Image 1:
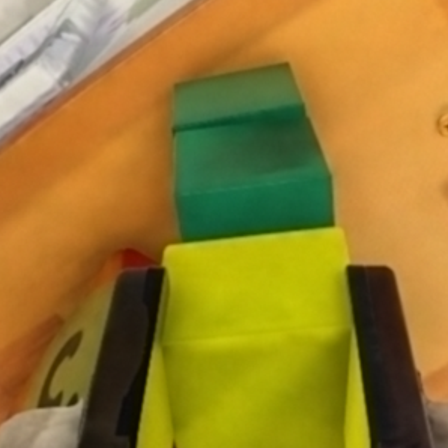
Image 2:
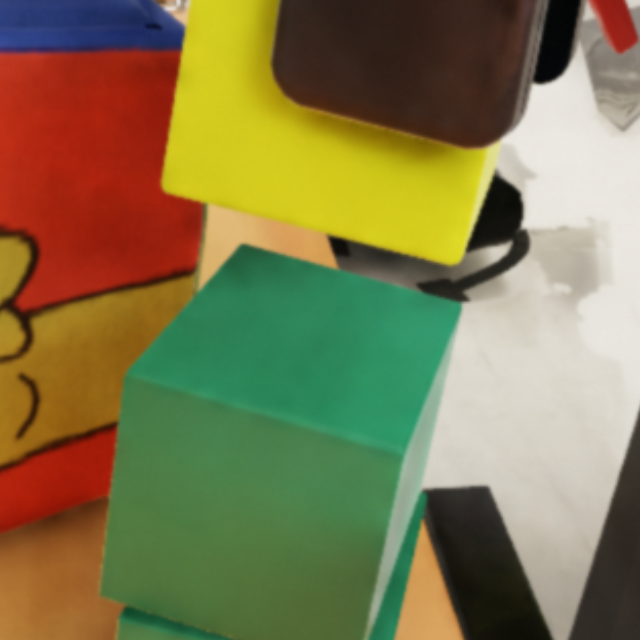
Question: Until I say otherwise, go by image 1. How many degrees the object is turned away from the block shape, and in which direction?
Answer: 2° counterclockwise
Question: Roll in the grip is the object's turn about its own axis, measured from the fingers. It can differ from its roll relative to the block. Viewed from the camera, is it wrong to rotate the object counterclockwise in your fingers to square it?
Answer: Yes
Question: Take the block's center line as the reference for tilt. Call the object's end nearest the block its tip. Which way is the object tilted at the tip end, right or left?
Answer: Right
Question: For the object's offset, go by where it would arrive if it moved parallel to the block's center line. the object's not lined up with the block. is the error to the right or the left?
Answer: to the left
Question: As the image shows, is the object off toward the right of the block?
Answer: No
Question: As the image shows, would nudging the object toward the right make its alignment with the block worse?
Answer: No
